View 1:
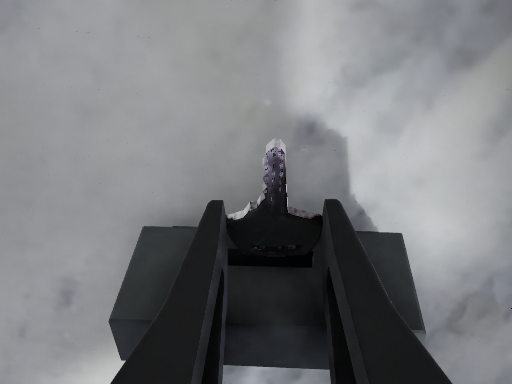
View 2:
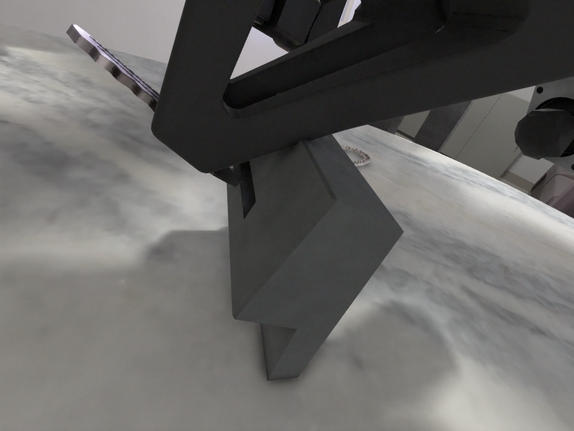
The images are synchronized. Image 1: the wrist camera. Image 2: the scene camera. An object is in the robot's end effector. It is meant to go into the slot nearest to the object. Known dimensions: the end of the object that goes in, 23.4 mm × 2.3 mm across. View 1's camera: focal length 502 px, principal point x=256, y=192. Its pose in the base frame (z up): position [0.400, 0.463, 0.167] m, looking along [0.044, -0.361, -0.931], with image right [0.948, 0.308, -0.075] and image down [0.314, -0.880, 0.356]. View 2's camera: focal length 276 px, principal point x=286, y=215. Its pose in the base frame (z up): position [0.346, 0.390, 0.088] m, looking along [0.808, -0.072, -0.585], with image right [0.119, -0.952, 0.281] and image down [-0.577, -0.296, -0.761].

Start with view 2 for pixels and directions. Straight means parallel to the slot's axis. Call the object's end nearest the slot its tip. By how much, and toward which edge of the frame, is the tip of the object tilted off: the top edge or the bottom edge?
16° toward the bottom edge
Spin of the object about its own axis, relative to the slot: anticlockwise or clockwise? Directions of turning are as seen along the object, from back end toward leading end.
anticlockwise
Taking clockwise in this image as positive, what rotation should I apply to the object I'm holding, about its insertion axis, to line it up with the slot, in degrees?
+2°
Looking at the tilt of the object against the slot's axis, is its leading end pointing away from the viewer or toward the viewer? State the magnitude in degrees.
7° away
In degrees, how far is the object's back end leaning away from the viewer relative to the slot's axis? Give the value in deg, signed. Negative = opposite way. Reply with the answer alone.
-7
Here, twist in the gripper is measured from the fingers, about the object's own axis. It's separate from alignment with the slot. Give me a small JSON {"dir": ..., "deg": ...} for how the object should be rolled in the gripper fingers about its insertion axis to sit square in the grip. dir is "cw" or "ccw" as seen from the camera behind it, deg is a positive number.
{"dir": "ccw", "deg": 2}
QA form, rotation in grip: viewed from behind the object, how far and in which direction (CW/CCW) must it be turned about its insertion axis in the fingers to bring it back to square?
2° CCW
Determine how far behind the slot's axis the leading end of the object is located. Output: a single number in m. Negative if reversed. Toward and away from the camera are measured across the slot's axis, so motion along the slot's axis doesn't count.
0.0028
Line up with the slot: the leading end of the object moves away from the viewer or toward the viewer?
toward
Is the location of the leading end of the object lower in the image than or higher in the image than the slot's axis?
higher
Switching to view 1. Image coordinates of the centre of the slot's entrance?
x=262, y=257
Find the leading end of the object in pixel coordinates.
x=274, y=253
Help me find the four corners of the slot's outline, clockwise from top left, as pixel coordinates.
x=214, y=248, x=313, y=250, x=313, y=268, x=210, y=264
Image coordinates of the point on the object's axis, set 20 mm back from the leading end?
x=274, y=213
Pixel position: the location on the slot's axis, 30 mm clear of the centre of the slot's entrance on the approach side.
x=260, y=167
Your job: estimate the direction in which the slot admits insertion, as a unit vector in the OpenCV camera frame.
[0.03, 0.79, 0.61]
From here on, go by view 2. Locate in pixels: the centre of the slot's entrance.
x=245, y=180
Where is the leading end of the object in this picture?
x=239, y=172
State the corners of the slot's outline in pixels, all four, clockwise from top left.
x=247, y=149, x=256, y=201, x=243, y=219, x=237, y=165
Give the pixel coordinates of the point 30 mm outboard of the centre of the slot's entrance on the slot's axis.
x=131, y=131
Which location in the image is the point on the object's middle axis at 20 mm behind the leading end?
x=181, y=122
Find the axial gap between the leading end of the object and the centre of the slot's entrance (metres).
0.0018
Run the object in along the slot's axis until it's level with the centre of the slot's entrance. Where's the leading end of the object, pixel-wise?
x=244, y=174
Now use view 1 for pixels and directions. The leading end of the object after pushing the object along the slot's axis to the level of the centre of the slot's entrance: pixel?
x=274, y=258
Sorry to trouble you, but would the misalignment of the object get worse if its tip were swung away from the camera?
Yes
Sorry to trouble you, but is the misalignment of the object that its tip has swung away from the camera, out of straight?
Yes
